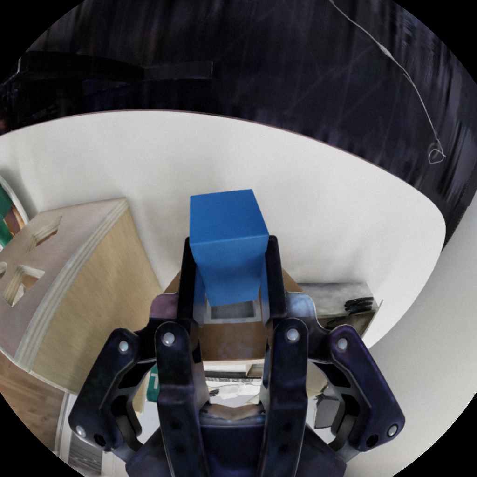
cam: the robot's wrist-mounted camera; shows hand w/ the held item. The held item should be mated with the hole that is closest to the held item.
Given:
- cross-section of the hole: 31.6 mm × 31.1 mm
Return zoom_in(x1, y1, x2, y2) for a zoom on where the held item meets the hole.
zoom_in(140, 210, 300, 370)
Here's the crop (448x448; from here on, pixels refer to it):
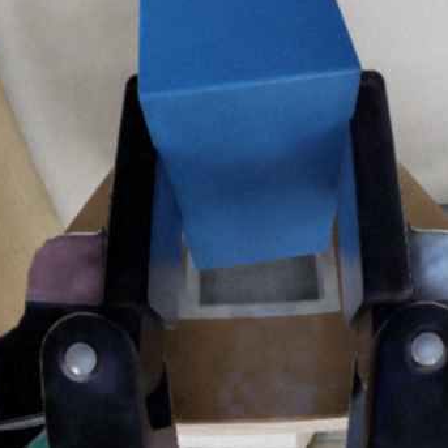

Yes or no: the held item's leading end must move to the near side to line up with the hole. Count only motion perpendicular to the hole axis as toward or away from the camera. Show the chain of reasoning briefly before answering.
Leading end at (252, 203), hole at (253, 240)
Gap along the axis ≈ 6.7 mm
Pushed straight in, it lands at (253, 216)
Its miss has a component of 23.6 px to the far side
Scale that way ≈ 3.76 px/mm
Offset = 23.6 / 3.76 = 6.3 mm
Answer: yes

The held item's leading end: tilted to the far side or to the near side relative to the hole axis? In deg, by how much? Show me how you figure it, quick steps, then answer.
Leading end at (252, 203)
50 mm back along its center line: (241, 52)
If it were straight, that would be at (234, 55)
The difference has a component of 1.6 px to the far side
At about 4.6 px/mm, that's 1.6 / 4.6 = 0.3 mm
Its tail end leans asin(0.3 / 50) = 0° that way
Answer: 0 deg

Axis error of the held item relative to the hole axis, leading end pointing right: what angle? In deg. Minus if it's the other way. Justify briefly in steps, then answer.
Leading end at (252, 203)
50 mm back along its center line: (241, 52)
If it were straight, that would be at (234, 55)
The difference has a component of 7.3 px right
At about 6.33 px/mm, that's 7.3 / 6.33 = 1.2 mm
Its tail end leans asin(1.2 / 50) = 1° that way, so its leading end points left
Answer: -1

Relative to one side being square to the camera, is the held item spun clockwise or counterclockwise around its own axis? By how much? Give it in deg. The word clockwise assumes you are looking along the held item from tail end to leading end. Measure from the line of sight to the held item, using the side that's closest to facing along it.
4 deg counterclockwise

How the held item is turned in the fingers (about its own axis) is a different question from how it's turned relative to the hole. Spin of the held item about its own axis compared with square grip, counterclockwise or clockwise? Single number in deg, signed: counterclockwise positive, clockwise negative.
9

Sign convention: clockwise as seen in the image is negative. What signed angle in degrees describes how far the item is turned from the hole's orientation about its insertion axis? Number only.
7

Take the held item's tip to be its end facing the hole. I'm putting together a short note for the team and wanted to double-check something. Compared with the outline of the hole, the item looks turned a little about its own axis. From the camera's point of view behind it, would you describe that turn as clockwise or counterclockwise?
Counterclockwise
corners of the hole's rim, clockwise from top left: (189, 185), (313, 179), (325, 299), (186, 305)
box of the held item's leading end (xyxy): [184, 142, 328, 271]
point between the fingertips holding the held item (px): (256, 99)
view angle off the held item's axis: 28 deg
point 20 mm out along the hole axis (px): (247, 201)
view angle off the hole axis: 24 deg
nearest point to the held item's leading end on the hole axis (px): (251, 228)
